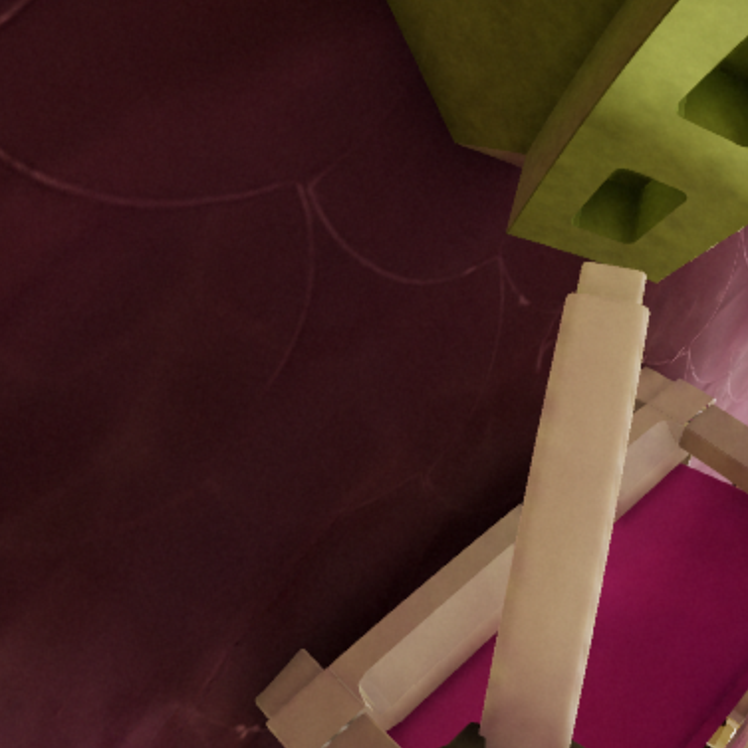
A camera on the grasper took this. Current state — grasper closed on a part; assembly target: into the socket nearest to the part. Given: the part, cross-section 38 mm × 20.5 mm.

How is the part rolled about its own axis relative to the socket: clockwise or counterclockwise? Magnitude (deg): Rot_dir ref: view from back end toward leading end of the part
21.2° counterclockwise
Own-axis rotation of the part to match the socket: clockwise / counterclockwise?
clockwise
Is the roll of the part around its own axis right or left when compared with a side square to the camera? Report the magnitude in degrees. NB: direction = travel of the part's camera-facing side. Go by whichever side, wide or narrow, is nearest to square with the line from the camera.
1.3° left
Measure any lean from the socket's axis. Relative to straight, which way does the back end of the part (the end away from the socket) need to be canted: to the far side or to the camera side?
Far side
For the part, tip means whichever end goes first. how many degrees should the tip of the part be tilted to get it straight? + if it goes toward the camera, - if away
+6.1°
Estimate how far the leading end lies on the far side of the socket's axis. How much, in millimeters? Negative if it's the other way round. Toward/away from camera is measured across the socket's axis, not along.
-3.2
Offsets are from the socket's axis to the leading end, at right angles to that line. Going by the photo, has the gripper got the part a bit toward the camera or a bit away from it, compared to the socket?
A bit toward the camera, 3.2 mm.
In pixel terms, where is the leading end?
[610, 298]
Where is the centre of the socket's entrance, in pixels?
[625, 209]
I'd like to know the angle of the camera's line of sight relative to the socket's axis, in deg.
57.7
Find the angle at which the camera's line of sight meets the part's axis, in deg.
59.8
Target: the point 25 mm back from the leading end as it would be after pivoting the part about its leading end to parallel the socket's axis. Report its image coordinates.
[595, 381]
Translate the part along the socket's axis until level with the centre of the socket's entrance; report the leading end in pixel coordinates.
[627, 204]
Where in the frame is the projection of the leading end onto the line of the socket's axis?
[608, 302]
